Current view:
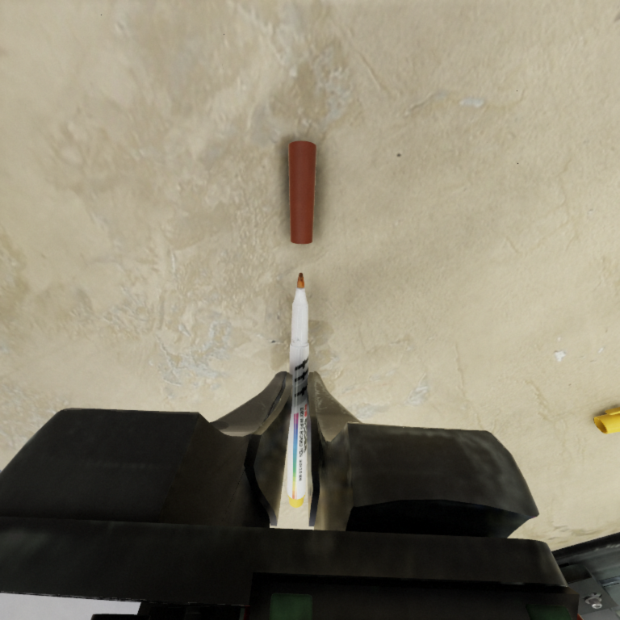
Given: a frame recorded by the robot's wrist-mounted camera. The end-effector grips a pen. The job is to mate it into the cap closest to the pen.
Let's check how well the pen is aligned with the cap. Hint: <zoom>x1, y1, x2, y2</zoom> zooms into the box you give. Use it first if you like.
<zoom>210, 190, 340, 320</zoom>
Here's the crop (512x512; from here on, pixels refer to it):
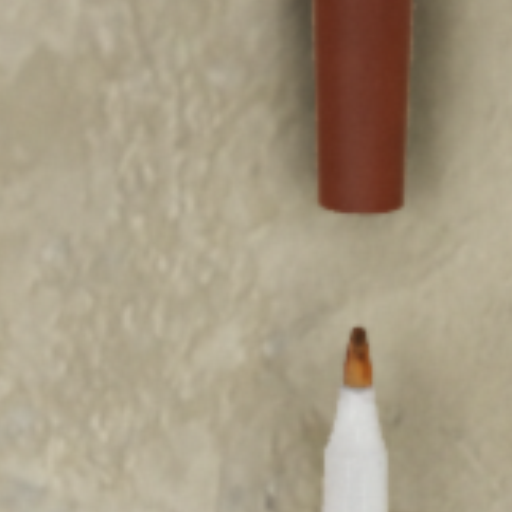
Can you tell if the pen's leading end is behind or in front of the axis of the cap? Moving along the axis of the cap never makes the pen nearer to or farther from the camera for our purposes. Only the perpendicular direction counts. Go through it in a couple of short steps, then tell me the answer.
Leading end at x=358, y=326, cap at x=360, y=203
Gap along the axis ≈ 12.9 mm
Pushed straight in, it lands at x=359, y=221
Its miss has a component of 17.4 px toward the viewer
Scale that way ≈ 2.04 px/mm
Offset = 17.4 / 2.04 = 8.5 mm
Answer: In front
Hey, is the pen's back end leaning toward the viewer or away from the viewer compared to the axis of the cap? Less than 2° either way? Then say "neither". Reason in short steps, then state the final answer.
Leading end at x=358, y=326
20 mm back along its center line: x=355, y=484
If it were straight, that would be at x=357, y=471
The difference has a component of 17.3 px toward the viewer
At about 3.6 px/mm, that's 17.3 / 3.6 = 4.8 mm
Its back end leans asin(4.8 / 20) = 14° that way, so its leading end points away from the viewer
Answer: Toward
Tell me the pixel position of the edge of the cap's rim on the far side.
x=361, y=195
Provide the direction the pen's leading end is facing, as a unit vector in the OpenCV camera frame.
[0.03, -0.97, -0.23]
